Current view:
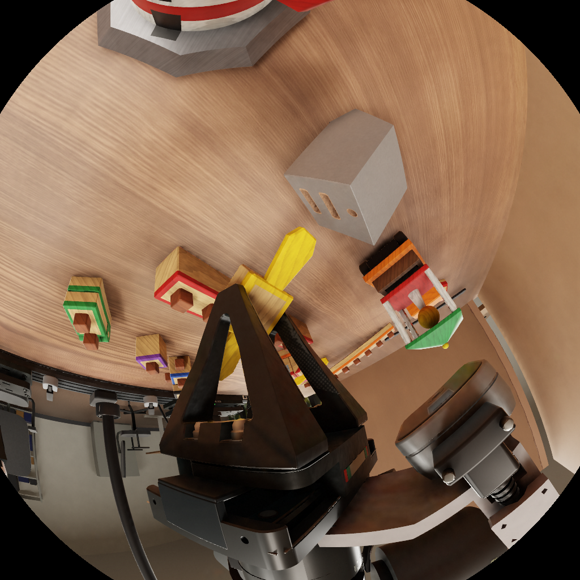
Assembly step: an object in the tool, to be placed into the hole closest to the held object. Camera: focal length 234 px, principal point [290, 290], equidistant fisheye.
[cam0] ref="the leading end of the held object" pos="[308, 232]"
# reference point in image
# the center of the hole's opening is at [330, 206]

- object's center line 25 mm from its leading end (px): [281, 272]
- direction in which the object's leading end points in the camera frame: [0.56, -0.83, -0.04]
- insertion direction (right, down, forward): [0.57, -0.82, 0.05]
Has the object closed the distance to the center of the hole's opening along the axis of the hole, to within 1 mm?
no
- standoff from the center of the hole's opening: 21.2 mm
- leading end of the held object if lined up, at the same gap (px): [309, 235]
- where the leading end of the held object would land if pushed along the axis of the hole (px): [329, 203]
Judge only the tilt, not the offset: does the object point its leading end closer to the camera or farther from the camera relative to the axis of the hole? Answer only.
closer
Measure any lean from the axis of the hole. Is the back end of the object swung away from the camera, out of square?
Yes
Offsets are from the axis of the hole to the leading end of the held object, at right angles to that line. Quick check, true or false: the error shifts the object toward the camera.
True
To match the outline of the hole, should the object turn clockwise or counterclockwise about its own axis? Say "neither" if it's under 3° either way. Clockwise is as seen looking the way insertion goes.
clockwise
